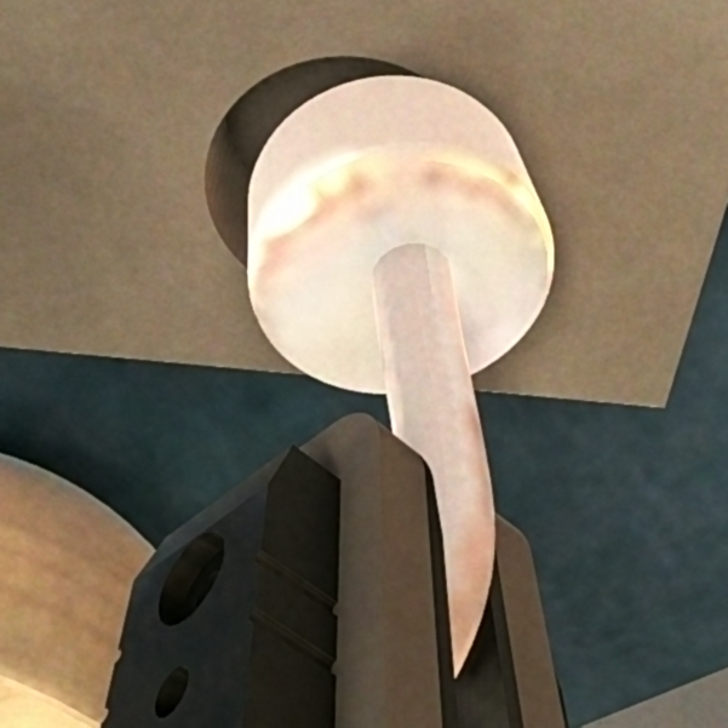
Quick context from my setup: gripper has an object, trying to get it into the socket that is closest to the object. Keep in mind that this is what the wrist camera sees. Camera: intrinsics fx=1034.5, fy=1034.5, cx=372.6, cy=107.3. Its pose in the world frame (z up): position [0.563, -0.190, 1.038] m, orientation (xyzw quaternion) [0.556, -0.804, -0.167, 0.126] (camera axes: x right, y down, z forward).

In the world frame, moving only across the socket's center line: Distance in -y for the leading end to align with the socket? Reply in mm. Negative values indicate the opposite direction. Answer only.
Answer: -4.6

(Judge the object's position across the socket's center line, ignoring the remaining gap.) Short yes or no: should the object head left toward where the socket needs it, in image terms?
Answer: Yes

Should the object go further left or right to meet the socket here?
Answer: left

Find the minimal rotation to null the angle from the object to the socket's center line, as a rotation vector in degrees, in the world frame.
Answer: [-3, 6, 0]

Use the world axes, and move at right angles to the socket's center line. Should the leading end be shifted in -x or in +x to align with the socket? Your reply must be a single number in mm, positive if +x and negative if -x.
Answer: +1.0

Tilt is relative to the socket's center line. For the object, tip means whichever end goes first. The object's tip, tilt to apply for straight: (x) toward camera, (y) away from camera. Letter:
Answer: y

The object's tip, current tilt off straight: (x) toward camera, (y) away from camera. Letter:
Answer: x

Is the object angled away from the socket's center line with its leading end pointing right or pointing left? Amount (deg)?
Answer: 4° left

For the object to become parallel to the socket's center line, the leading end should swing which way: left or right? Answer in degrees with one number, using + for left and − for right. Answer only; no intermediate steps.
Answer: -4

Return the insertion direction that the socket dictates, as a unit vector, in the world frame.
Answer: [0.00, 0.00, -1.00]

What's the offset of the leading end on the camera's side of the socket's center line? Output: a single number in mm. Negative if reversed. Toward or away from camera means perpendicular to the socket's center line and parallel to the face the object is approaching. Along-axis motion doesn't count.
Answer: +0.6

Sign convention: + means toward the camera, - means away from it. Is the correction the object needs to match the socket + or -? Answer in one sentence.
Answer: The correction is -.
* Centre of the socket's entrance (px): (345, 186)
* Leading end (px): (385, 190)
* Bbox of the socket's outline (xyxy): [204, 56, 484, 303]
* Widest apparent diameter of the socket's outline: 281 px
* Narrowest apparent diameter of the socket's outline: 245 px
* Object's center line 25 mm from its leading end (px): (414, 339)
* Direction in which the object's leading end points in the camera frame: [-0.10, -0.48, 0.87]
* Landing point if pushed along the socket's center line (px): (385, 181)
